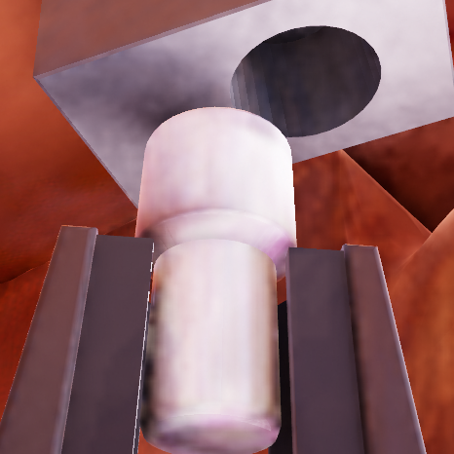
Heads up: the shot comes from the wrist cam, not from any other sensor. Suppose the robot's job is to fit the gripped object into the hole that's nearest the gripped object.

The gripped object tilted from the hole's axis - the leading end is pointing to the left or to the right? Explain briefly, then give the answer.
Leading end at (218, 154)
30 mm back along its center line: (213, 321)
If it were straight, that would be at (237, 318)
The difference has a component of 24.2 px to the left
At about 7.19 px/mm, that's 24.2 / 7.19 = 3.4 mm
Its back end leans asin(3.4 / 30) = 7° that way, so its leading end points to the right
So: Right
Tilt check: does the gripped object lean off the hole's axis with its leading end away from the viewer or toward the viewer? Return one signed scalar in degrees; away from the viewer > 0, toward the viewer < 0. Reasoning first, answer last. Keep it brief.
Leading end at (218, 154)
30 mm back along its center line: (213, 321)
If it were straight, that would be at (237, 318)
The difference has a component of 0.1 px toward the viewer
At about 3.45 px/mm, that's 0.1 / 3.45 = 0.0 mm
Its back end leans asin(0.0 / 30) = 0° that way
So: 0
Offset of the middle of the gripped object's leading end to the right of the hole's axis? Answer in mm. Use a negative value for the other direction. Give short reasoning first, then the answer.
Leading end at (218, 154), hole at (305, 85)
Gap along the axis ≈ 13.5 mm
Pushed straight in, it lands at (211, 97)
Its miss has a component of 94.4 px to the left
Scale that way ≈ 5.6 px/mm
Offset = 94.4 / 5.6 = 16.9 mm
So: -16.9
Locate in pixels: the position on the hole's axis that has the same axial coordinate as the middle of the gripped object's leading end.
(319, 142)
